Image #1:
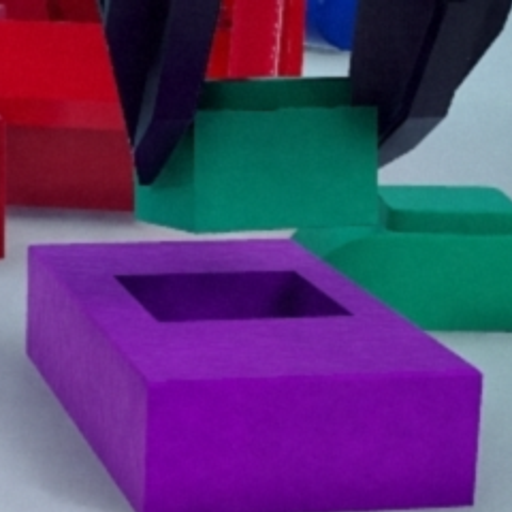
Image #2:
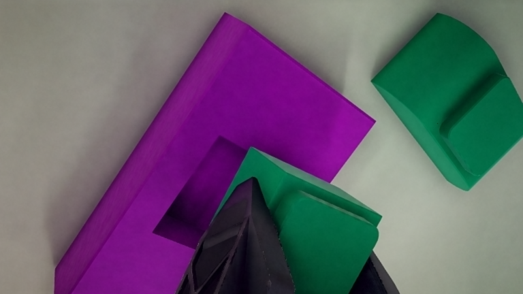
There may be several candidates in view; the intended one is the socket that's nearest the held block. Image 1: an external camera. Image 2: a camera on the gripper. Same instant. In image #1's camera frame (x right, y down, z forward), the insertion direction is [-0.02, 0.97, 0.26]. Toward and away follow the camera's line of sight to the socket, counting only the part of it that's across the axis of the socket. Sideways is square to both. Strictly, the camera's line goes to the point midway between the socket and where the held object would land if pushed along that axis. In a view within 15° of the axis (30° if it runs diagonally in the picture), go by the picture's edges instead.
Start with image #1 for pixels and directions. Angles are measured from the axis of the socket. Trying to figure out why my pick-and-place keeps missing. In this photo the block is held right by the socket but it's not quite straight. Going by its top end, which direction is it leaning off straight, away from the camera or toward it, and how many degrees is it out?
Away from the camera, 6.8°

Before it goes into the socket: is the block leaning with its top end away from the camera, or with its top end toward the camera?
away

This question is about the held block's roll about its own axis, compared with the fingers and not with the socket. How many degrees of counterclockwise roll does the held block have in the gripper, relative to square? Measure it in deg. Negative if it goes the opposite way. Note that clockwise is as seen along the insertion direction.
+5.2

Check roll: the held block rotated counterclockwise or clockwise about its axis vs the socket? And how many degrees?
4.3° counterclockwise

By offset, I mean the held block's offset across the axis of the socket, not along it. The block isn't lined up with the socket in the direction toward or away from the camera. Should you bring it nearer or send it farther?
Nearer

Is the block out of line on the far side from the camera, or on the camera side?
On the far side from the camera, 6.2 mm.

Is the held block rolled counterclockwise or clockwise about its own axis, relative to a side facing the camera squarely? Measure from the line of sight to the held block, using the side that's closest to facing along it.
Counterclockwise

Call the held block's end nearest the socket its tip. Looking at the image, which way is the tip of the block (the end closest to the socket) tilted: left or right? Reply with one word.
right

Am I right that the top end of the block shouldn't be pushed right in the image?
No

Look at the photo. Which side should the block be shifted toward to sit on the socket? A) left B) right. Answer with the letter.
A

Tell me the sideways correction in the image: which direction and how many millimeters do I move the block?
Left, 3.3 mm
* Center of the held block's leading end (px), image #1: (252, 222)
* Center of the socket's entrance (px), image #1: (229, 294)
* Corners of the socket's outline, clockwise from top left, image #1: (112, 275), (293, 270), (355, 315), (158, 322)
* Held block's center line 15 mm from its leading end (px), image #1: (251, 130)
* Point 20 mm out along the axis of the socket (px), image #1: (234, 173)
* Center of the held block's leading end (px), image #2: (270, 220)
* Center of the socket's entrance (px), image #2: (232, 207)
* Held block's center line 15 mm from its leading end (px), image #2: (297, 247)
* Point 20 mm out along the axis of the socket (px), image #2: (257, 249)
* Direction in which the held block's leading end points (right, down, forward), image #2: [-0.41, -0.29, 0.86]
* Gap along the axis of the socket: 10.9 mm
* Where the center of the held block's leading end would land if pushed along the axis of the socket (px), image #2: (255, 199)
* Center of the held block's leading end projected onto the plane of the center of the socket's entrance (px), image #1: (249, 287)

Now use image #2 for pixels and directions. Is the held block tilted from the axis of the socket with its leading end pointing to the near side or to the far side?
Far side

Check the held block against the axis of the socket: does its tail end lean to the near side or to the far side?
Near side
